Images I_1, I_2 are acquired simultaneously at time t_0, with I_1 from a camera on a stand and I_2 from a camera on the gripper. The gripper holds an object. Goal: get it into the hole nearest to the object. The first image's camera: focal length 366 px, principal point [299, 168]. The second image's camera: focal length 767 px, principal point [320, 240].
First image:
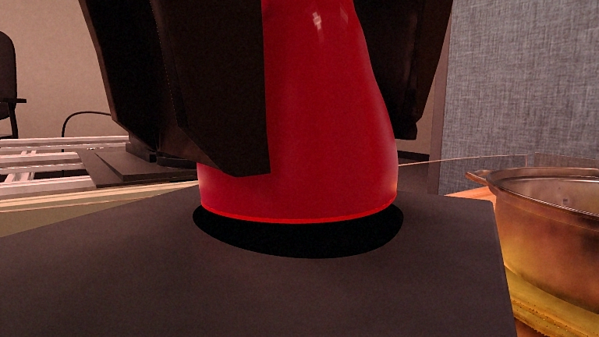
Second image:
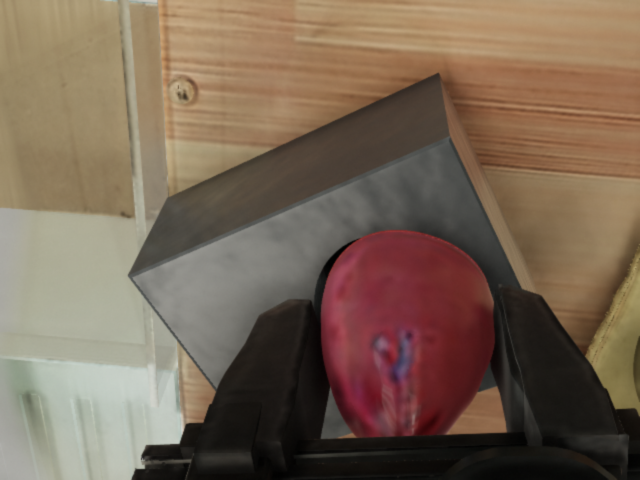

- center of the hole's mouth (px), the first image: [301, 213]
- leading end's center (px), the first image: [301, 196]
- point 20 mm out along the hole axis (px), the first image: [302, 111]
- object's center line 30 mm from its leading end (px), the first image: [294, 46]
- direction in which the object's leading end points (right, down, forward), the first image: [0.04, 0.99, 0.11]
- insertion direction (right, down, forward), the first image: [-0.01, 0.99, 0.16]
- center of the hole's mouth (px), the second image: [393, 308]
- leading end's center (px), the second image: [401, 307]
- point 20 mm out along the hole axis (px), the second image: [394, 361]
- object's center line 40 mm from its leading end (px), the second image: [403, 414]
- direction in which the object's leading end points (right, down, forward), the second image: [0.09, -0.46, 0.89]
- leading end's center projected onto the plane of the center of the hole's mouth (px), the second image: [401, 301]
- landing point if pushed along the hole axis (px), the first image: [301, 209]

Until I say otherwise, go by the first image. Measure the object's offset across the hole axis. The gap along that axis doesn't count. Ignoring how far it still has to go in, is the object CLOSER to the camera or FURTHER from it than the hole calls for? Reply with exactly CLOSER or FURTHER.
FURTHER

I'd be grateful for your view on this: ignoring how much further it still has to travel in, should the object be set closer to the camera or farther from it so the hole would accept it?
closer

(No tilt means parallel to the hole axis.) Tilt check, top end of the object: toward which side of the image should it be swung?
Right

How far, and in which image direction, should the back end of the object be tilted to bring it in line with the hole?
3.2° to the right

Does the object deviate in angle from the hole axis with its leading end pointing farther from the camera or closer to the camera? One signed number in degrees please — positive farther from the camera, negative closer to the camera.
-2.9

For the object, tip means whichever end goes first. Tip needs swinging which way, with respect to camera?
Away from the camera.

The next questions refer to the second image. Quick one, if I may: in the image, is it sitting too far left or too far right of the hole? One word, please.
right

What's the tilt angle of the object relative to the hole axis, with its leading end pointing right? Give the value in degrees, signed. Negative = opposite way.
0.5

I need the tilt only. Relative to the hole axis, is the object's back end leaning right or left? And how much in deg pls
left, 0.5 degrees
